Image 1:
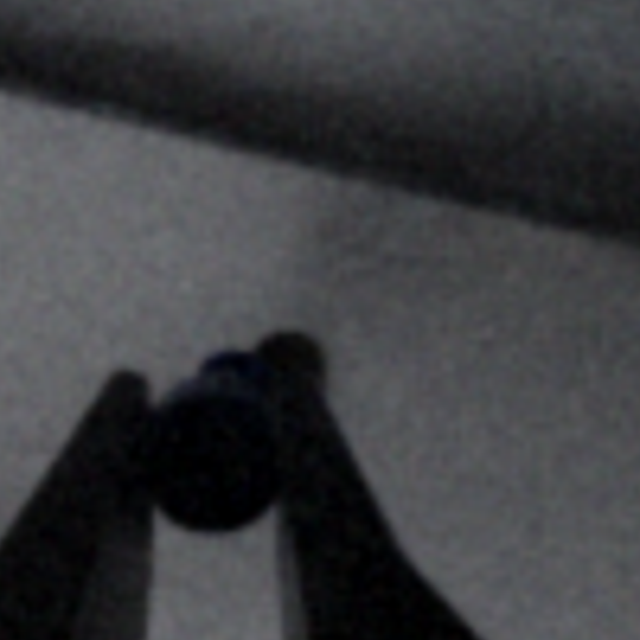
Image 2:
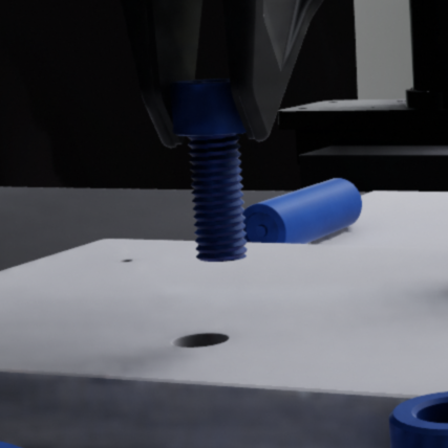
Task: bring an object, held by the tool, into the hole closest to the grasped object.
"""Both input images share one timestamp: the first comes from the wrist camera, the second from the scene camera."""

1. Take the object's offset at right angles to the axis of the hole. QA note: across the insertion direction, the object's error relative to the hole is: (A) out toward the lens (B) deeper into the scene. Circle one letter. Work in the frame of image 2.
A

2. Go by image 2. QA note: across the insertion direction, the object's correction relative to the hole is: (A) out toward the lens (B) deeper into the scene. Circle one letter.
B

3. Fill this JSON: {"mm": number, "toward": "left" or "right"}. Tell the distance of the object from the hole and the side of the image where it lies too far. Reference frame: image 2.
{"mm": 4.5, "toward": "right"}
